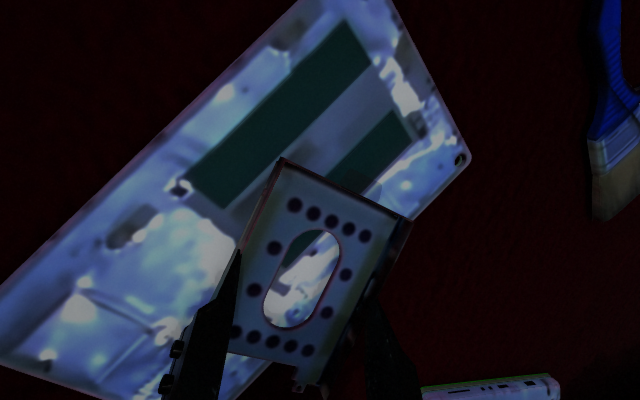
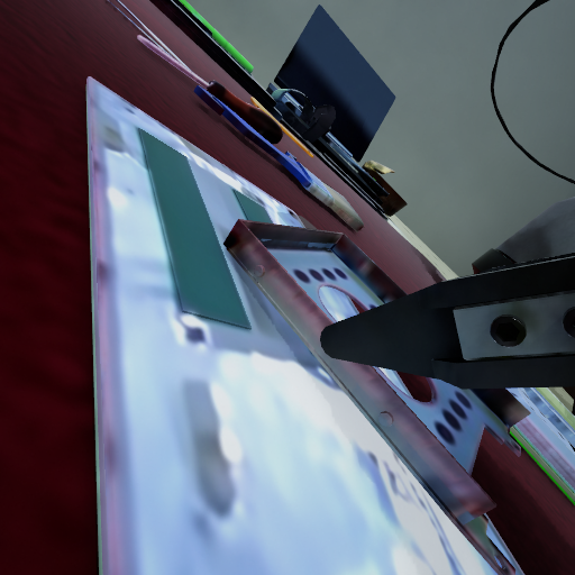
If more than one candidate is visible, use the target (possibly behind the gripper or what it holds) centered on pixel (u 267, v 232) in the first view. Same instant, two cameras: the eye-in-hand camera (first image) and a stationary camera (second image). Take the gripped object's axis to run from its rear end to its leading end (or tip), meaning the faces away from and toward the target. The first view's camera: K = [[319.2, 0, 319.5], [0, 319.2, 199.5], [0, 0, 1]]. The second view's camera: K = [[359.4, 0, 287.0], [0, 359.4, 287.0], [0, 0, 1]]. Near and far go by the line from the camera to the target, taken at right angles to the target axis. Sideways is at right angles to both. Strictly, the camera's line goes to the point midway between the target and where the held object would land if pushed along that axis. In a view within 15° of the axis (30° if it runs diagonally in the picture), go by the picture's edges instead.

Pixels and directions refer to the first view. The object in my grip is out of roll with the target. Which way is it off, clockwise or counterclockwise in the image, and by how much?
Counterclockwise, by 20°.
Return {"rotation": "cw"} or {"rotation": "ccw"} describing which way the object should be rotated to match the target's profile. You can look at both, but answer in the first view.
{"rotation": "cw"}
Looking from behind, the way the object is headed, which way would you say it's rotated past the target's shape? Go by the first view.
Counterclockwise.
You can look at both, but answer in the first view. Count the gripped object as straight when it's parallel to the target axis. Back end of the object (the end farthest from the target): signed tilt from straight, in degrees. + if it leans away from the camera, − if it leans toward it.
-9°
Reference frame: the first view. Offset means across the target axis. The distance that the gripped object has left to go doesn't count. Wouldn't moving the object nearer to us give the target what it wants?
Yes
